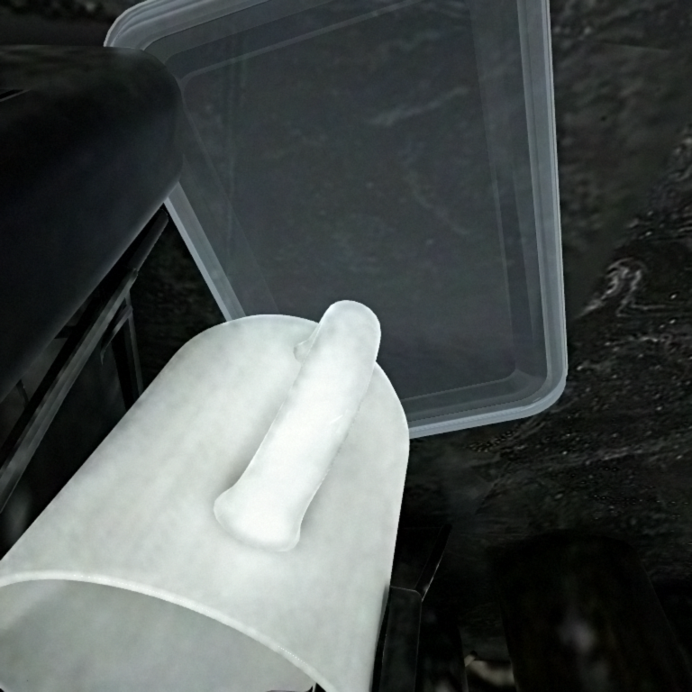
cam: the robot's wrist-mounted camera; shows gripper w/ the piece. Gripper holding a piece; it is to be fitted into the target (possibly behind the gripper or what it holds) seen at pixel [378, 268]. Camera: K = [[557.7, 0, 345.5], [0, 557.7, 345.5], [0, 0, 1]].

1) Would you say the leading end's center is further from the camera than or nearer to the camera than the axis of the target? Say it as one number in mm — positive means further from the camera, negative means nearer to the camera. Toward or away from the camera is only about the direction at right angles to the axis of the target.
5

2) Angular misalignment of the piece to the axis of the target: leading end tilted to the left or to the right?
Right

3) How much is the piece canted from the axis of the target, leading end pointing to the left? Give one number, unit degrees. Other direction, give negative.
-11

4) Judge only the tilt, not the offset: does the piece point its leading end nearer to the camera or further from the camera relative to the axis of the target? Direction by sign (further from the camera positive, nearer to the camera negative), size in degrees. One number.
5
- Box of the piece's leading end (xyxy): [189, 311, 400, 482]
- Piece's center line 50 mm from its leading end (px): (236, 536)
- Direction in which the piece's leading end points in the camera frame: [0.20, -0.55, 0.81]
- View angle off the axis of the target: 32°
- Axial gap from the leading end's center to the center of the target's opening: 76 mm
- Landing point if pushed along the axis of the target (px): (306, 277)
